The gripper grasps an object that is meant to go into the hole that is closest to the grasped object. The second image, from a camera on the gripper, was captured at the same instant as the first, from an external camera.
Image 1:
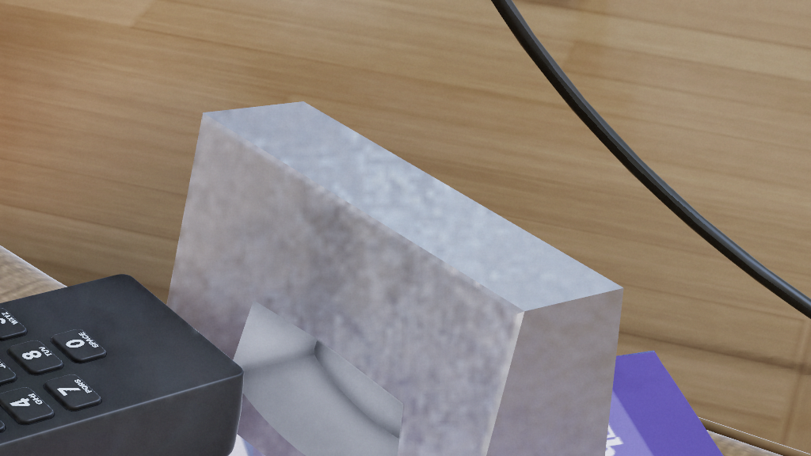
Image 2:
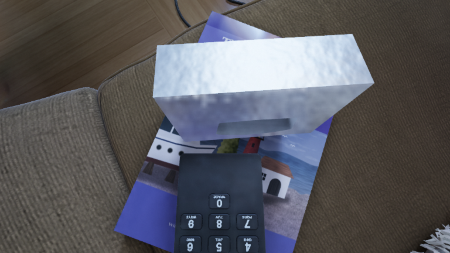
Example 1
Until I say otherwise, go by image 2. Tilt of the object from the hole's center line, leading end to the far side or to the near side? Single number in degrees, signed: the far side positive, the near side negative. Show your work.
If it were straight, the object would be seen about 77° from end-on
It's seen about 83° from end-on
Its back end leans 83 - 77 = 6° to the far side, so its leading end points to the near side
Answer: -6
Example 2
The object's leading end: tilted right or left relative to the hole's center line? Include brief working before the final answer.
Leading end at (220, 154)
30 mm back along its center line: (220, 209)
If it were straight, that would be at (224, 210)
The difference has a component of 4.7 px left
At about 1.86 px/mm, that's 4.7 / 1.86 = 2.5 mm
Its back end leans asin(2.5 / 30) = 5° that way, so its leading end points right
Answer: Right
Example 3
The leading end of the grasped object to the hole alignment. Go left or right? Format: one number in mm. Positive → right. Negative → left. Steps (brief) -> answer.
Leading end at (220, 154), hole at (255, 127)
Gap along the axis ≈ 14.6 mm
Pushed straight in, it lands at (219, 131)
Its miss has a component of 36.3 px left
Scale that way ≈ 1.63 px/mm
Offset = 36.3 / 1.63 = 22.3 mm
Answer: 22.3
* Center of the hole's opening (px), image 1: (314, 400)
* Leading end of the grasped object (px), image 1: (184, 366)
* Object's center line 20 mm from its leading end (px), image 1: (96, 390)
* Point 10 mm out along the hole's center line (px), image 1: (276, 410)
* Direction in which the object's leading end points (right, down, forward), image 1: [0.77, -0.19, 0.61]
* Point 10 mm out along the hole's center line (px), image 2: (257, 143)
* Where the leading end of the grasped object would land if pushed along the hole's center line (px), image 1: (241, 354)
